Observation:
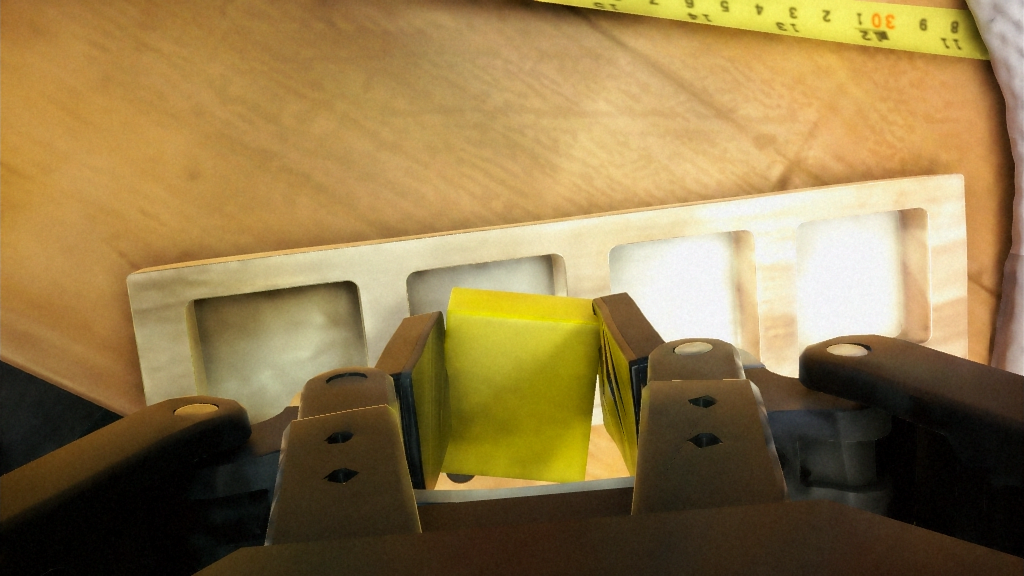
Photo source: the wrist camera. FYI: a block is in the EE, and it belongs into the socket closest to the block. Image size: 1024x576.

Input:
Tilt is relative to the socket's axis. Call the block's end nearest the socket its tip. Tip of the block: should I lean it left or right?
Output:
Left.
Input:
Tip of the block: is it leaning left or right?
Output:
Right.
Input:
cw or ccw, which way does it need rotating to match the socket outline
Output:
ccw
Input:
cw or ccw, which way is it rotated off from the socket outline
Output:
cw
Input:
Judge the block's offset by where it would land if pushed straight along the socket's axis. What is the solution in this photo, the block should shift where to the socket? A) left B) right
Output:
B
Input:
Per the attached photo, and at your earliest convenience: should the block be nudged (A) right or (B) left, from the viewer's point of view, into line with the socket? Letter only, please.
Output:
A
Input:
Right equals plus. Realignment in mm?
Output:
2 mm
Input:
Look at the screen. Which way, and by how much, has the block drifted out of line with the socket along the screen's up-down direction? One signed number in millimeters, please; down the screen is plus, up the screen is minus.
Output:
-2 mm
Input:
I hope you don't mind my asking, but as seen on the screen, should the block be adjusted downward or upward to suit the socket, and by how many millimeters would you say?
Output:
Downward, 2 mm
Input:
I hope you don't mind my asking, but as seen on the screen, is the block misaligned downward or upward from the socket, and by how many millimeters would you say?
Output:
Upward, 2 mm
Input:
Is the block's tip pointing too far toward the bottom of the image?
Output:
No
